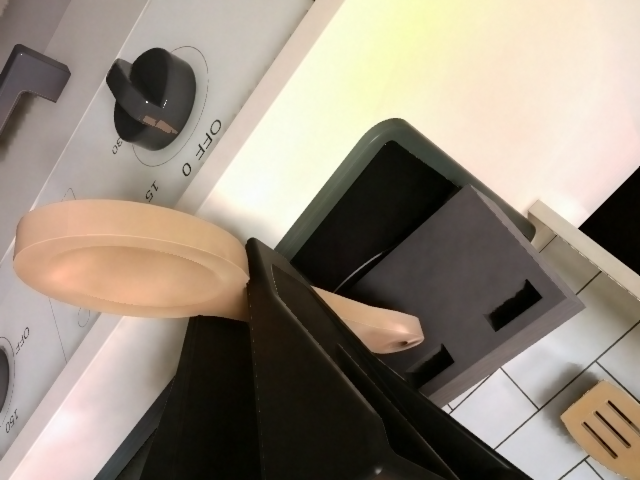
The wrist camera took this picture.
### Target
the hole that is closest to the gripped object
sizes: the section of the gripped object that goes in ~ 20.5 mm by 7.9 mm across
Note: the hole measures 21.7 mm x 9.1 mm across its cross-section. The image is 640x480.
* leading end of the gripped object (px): [407, 338]
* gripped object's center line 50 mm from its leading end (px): [337, 318]
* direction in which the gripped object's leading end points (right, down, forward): [0.60, 0.28, 0.75]
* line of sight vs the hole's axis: 26 degrees
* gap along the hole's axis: 8.2 mm
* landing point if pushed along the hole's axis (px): [417, 339]
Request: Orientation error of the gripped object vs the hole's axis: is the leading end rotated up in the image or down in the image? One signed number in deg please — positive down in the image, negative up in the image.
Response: +5
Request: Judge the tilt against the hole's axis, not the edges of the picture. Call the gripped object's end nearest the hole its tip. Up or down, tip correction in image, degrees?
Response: Up 5°
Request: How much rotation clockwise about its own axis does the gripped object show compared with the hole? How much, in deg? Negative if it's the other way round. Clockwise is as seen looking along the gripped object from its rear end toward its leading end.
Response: +15
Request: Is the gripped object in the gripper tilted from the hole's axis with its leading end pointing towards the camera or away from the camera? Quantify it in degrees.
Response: away, 1 degree
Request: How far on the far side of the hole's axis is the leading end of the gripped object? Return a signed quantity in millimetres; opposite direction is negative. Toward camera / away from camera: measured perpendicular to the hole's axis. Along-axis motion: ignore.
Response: +5.2
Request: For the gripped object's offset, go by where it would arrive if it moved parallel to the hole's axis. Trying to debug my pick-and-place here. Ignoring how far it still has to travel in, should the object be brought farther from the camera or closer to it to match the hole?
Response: Closer
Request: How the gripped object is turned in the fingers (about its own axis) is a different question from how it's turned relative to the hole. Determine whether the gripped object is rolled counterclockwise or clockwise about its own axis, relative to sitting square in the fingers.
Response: clockwise
